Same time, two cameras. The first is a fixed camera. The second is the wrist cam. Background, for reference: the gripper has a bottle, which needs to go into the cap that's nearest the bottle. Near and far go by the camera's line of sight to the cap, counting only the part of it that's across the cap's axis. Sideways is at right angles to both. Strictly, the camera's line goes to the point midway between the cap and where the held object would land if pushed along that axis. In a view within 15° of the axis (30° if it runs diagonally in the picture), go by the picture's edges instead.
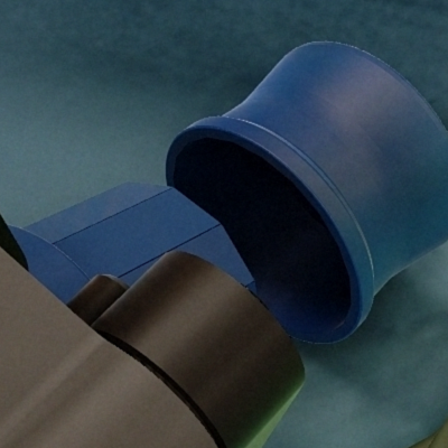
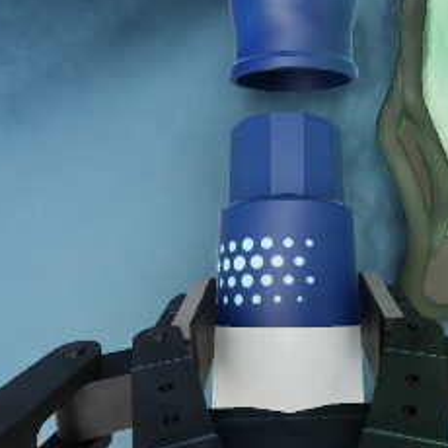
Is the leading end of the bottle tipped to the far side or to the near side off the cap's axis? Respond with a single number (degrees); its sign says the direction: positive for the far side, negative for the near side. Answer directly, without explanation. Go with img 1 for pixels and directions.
16

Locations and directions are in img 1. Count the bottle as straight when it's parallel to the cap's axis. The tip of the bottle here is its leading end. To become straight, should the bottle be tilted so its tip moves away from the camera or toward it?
It should be tilted so its tip moves toward the camera.

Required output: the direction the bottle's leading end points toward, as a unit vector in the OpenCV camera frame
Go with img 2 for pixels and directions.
[0.00, -0.97, 0.24]

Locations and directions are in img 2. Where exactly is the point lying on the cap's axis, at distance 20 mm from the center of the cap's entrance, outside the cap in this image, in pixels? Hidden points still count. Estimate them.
(293,135)

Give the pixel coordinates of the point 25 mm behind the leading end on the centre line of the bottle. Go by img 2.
(286,199)

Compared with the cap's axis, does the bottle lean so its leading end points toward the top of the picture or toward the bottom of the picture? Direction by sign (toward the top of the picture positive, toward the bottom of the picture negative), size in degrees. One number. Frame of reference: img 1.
-8

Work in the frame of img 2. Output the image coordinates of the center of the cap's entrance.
(293,81)

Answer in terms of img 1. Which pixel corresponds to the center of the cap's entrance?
(259,239)

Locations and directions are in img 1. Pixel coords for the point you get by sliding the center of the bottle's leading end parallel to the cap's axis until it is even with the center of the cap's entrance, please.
(246,230)

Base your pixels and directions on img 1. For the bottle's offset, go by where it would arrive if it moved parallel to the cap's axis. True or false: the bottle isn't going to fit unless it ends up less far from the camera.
True

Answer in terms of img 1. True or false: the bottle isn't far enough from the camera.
False

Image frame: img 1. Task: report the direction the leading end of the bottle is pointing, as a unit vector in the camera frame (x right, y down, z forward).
[0.57, -0.32, 0.76]

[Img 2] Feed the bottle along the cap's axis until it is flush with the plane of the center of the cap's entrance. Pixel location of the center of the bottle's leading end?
(285,81)

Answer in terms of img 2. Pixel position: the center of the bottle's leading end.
(285,135)

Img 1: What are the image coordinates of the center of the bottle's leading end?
(169,294)

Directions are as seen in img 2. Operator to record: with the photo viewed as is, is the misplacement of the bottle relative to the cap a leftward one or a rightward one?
Leftward

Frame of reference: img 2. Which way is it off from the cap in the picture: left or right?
Left
